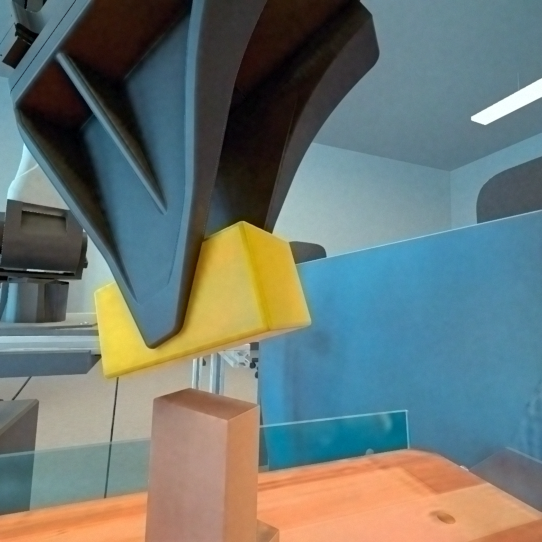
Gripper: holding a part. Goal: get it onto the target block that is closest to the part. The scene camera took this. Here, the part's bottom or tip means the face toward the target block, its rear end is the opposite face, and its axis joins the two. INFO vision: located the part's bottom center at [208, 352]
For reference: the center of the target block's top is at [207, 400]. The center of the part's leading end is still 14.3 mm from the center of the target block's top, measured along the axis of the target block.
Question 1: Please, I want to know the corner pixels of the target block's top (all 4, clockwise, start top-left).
[152, 398], [190, 386], [262, 403], [229, 419]
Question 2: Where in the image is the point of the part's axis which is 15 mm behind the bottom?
[199, 304]
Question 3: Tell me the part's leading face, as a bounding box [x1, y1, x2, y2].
[101, 324, 313, 380]
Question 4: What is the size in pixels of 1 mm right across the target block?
3.4
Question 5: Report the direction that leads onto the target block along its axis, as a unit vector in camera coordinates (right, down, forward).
[-0.03, 1.00, -0.09]
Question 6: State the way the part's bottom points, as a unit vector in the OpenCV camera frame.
[0.25, 0.94, -0.24]
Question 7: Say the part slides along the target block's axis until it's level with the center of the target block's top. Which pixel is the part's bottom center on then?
[206, 401]
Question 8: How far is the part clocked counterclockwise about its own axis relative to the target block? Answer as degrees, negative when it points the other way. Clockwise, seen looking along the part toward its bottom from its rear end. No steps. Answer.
4
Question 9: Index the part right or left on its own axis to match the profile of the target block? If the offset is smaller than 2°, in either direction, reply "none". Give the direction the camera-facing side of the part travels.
left
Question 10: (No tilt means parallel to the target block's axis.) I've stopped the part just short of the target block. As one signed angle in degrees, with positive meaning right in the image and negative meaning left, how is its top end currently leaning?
-14°
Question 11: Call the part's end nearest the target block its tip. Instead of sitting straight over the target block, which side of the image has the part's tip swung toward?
Right
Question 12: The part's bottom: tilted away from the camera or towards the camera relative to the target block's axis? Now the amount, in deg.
12° towards
